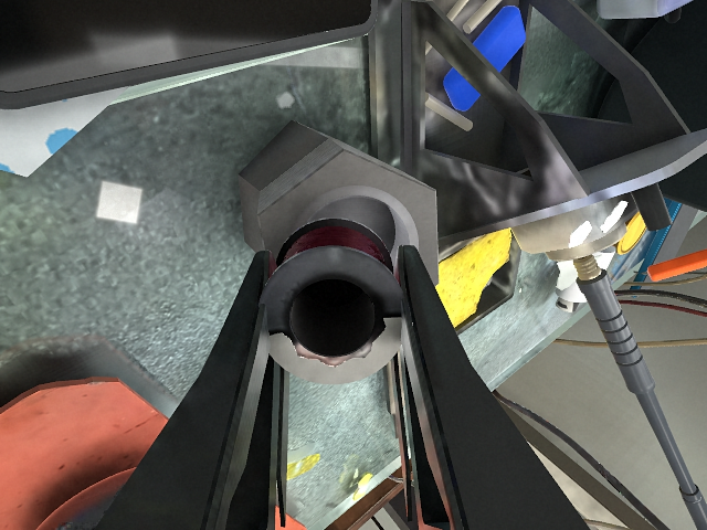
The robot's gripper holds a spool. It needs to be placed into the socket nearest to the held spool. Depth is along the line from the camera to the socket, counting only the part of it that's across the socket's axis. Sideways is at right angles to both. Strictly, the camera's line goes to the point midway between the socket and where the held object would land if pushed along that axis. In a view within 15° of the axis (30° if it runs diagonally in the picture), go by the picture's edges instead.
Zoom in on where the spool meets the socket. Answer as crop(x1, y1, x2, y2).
crop(190, 80, 490, 380)
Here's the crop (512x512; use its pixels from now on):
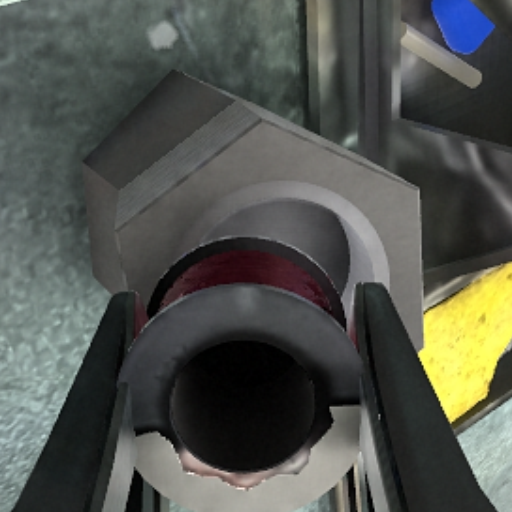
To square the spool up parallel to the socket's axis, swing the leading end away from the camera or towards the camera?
Towards
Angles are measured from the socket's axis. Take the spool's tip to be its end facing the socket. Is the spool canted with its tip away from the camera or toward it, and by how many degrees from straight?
Tip away from the camera, 4°
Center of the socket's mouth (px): [280, 294]
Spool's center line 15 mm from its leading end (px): [244, 372]
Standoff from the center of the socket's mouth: 0.94 cm
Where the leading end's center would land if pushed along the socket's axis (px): [238, 312]
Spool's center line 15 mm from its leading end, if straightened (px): [260, 374]
